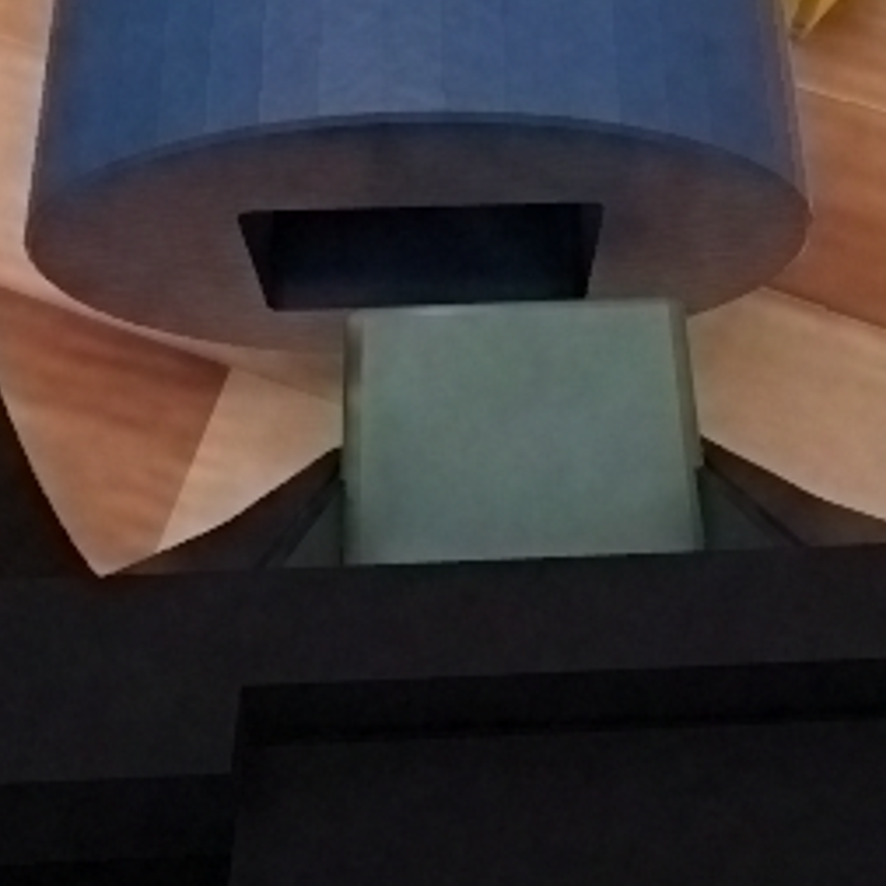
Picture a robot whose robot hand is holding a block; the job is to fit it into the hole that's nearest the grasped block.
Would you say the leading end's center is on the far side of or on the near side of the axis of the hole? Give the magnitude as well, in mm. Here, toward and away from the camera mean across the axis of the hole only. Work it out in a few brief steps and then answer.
Leading end at [511, 358], hole at [424, 260]
Gap along the axis ≈ 9.9 mm
Pushed straight in, it lands at [507, 252]
Its miss has a component of 5.7 px to the near side
Scale that way ≈ 3.06 px/mm
Offset = 5.7 / 3.06 = 1.9 mm
Final answer: near side, 1.9 mm

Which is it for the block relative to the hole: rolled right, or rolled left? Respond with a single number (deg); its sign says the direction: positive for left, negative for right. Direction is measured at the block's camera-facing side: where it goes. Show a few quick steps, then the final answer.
Across its leading end, its midline runs from [350, 364] to [670, 352]
Matched to the hole, that would run from [350, 364] to [670, 352]
So it's rolled about 0°
Final answer: 0

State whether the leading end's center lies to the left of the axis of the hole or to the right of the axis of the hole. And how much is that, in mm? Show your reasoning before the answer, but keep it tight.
Leading end at [511, 358], hole at [424, 260]
Gap along the axis ≈ 9.9 mm
Pushed straight in, it lands at [507, 252]
Its miss has a component of 83.8 px right
Scale that way ≈ 10.28 px/mm
Offset = 83.8 / 10.28 = 8.2 mm
Final answer: right, 8.2 mm

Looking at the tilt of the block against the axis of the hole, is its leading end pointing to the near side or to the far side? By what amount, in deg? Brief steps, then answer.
Leading end at [511, 358]
10 mm back along its center line: [515, 469]
If it were straight, that would be at [514, 472]
The difference has a component of 2.4 px to the near side
At about 2.13 px/mm, that's 2.4 / 2.13 = 1.1 mm
Its back end leans asin(1.1 / 10) = 6° that way, so its leading end points to the far side
Final answer: far side, 6°

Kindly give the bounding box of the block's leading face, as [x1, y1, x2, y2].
[340, 290, 685, 417]

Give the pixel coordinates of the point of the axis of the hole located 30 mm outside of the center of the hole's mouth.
[425, 602]

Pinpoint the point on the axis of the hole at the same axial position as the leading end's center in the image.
[424, 365]
